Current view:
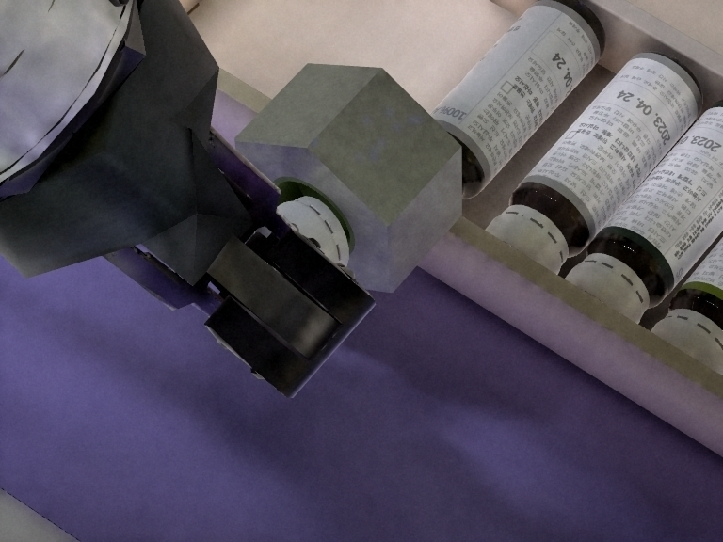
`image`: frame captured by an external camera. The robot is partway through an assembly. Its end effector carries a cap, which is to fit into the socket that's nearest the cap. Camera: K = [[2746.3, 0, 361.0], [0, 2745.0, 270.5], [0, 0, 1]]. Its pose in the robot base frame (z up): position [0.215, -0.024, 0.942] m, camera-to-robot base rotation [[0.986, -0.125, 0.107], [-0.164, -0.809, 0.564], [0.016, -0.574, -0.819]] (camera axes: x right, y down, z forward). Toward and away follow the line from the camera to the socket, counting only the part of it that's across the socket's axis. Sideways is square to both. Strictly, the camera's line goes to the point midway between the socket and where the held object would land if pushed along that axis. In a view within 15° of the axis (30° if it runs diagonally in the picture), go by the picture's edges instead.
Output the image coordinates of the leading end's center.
(320, 234)
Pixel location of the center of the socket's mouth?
(312, 217)
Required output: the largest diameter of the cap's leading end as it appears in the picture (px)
86
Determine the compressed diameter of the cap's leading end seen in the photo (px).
45
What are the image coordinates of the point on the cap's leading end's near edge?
(337, 218)
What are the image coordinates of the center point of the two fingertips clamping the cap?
(265, 275)
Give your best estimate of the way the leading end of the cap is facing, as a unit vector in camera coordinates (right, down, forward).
[0.73, -0.41, 0.54]
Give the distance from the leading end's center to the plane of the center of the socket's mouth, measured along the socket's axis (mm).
3.8
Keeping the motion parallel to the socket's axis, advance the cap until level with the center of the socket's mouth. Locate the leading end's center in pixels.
(330, 224)
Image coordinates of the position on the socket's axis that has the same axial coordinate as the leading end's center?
(302, 227)
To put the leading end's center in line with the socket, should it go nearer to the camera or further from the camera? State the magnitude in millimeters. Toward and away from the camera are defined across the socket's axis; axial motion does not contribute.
3.4 mm further
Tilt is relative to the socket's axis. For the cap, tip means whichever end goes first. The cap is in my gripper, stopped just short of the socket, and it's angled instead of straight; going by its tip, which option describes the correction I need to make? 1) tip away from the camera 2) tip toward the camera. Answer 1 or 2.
2
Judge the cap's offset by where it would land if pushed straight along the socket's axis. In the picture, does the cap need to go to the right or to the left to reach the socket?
It needs to go to the left.
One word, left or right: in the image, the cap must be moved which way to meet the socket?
left
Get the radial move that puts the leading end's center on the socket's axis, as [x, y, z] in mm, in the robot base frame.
[-3.7, 3.9, -1.4]
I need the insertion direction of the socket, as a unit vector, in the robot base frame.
[0.72, 0.70, 0.00]
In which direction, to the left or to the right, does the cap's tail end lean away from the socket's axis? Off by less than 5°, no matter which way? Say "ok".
Left
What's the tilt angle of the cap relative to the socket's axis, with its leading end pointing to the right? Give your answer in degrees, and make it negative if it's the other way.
16
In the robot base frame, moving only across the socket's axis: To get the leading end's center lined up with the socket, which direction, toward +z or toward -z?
-z
